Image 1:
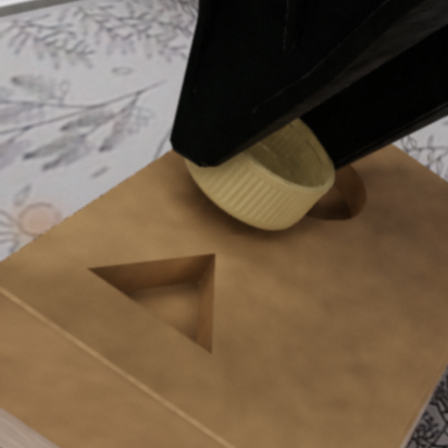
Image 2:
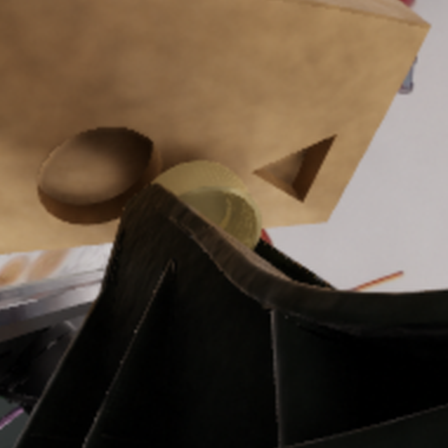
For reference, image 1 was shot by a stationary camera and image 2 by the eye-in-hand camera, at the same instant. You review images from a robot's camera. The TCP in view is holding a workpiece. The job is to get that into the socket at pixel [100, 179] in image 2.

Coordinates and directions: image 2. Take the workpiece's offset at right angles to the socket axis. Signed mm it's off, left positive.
-18.7 mm

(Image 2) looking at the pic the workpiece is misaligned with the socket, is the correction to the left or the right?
to the left

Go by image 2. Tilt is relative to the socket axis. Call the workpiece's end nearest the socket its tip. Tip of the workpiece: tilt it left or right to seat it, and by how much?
Left by 2°

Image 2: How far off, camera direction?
17.8 mm too far from the camera.

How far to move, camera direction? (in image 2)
17.8 mm toward the camera.

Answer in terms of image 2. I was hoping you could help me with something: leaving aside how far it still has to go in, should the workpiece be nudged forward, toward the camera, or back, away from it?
forward

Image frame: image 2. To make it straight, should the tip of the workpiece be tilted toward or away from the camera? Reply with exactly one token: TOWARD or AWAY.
TOWARD

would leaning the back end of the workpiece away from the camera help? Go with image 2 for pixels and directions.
yes
